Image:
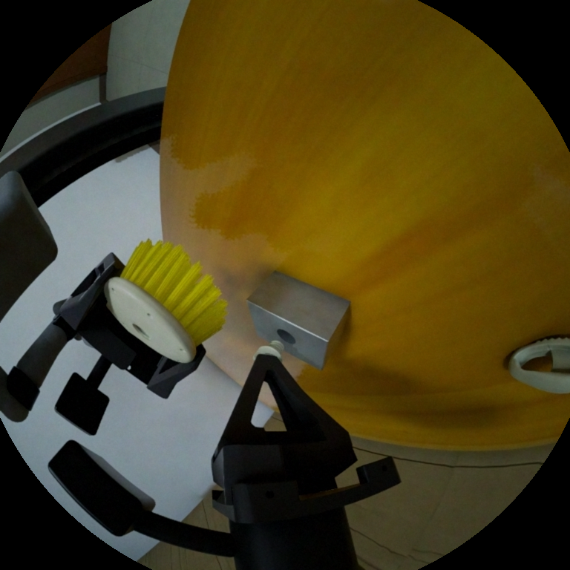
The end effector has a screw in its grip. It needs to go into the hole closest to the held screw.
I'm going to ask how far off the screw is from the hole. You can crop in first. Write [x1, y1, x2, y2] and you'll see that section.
[220, 300, 320, 400]
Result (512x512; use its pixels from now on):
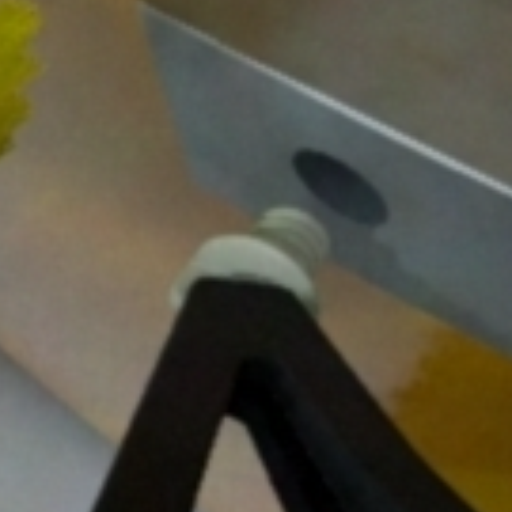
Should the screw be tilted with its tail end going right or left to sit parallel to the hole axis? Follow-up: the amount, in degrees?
2° left
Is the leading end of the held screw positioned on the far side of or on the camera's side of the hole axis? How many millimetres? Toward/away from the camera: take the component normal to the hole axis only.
8.7 mm to the far side
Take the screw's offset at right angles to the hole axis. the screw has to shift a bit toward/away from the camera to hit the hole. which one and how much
toward, 8.7 mm
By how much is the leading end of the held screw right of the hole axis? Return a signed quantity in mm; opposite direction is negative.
-1.0
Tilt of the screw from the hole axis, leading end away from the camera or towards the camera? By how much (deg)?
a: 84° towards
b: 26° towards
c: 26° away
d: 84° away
c
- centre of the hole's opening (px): [339, 188]
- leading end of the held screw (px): [297, 232]
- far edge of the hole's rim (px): [326, 205]
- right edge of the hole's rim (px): [386, 222]
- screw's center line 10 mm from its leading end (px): [270, 271]
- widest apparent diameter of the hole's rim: 115 px
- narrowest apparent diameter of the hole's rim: 45 px
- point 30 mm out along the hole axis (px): [219, 345]
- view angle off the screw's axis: 44°
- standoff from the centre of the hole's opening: 6.5 mm
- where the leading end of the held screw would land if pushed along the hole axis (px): [321, 201]
